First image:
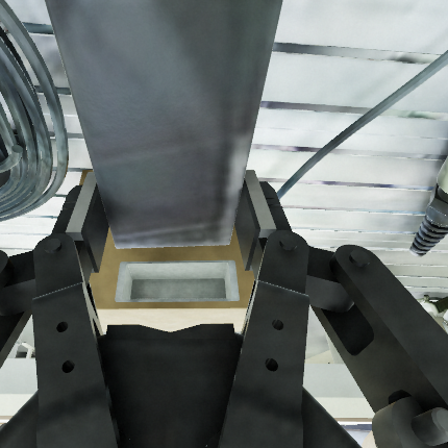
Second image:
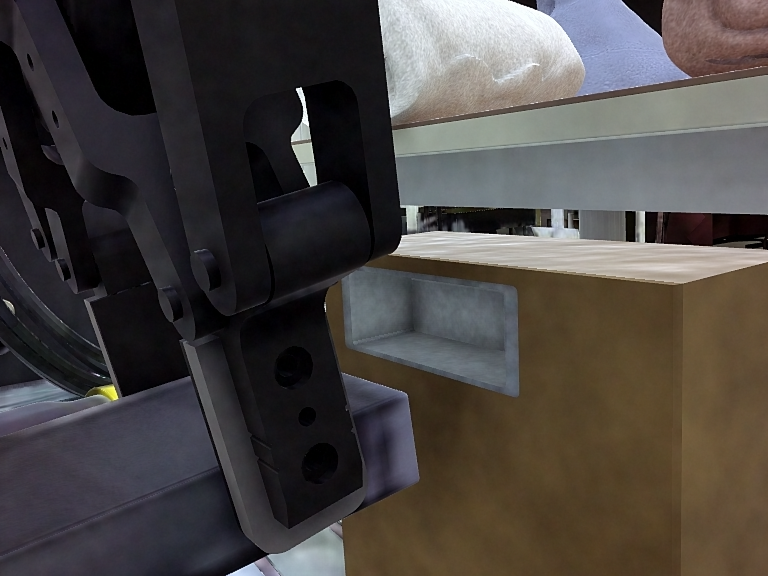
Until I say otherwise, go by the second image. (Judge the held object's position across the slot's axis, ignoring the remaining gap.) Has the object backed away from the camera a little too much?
Yes
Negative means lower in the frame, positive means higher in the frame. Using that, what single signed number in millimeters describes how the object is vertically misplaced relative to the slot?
-14.3 mm
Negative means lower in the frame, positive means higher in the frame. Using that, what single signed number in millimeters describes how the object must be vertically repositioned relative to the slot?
+14.3 mm
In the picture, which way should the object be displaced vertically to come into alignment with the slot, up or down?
Up
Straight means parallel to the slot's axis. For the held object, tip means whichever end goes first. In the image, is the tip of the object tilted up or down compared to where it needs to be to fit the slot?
up
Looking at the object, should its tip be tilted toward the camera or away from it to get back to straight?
away
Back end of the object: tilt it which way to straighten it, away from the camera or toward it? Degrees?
Toward the camera, 2°
